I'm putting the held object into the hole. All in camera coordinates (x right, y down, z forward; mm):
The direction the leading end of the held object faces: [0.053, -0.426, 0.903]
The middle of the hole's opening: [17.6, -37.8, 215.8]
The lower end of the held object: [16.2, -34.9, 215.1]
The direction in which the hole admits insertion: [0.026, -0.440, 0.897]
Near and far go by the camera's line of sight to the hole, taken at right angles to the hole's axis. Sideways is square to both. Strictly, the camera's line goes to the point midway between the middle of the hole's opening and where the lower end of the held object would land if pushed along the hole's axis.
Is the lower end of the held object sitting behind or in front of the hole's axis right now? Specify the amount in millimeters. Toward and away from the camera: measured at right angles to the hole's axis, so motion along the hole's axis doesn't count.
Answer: 2.1 mm behind

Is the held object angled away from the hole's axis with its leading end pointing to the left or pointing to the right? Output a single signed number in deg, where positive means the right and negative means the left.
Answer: 1

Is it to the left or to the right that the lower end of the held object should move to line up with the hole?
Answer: right

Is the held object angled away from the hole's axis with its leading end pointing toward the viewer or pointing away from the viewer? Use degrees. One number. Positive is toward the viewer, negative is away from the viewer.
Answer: -1
